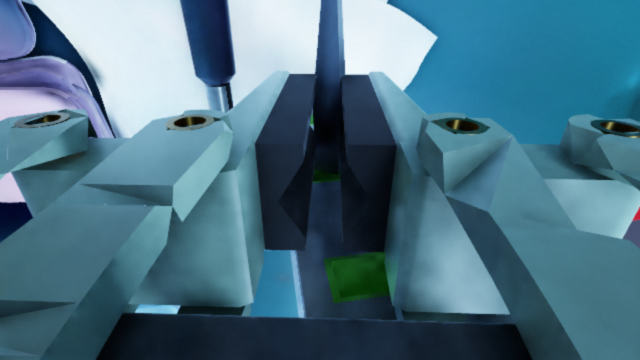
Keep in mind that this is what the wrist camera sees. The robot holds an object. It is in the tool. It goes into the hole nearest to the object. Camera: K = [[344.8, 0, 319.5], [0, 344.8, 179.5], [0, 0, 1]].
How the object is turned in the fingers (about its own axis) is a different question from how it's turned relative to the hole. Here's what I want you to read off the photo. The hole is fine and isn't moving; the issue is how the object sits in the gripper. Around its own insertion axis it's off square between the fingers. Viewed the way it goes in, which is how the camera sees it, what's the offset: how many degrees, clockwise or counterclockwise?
26 degrees clockwise
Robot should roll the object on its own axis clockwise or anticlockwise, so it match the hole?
anticlockwise
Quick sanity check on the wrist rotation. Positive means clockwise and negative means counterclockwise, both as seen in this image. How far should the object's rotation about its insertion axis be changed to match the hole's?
-37°
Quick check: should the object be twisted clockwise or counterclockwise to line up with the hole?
counterclockwise
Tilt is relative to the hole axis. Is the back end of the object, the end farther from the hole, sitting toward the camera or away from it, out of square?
Away from it
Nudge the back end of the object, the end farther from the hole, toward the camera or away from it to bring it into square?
Toward the camera
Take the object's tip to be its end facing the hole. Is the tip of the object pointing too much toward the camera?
Yes
